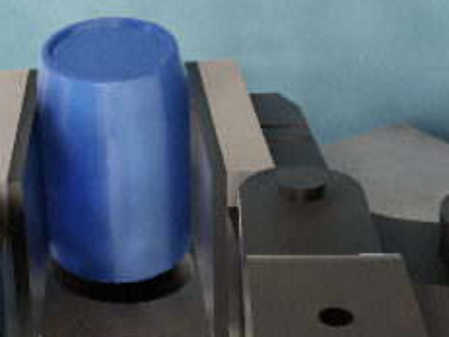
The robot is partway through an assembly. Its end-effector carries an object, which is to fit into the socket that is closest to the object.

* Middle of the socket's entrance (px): [120, 263]
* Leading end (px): [120, 237]
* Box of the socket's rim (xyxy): [47, 226, 193, 303]
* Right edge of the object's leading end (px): [192, 235]
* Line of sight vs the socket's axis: 59 deg
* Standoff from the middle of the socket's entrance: 4.0 mm
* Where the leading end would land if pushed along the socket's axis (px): [119, 264]
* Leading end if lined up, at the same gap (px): [121, 236]
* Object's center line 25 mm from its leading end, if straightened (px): [126, 62]

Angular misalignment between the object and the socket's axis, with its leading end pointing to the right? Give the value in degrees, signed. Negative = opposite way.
4

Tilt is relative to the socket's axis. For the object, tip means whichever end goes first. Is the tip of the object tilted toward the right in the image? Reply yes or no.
yes

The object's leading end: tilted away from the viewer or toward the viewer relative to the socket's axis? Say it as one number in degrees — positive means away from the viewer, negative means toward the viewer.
8

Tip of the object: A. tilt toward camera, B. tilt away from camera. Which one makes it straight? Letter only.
A
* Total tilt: 9 deg
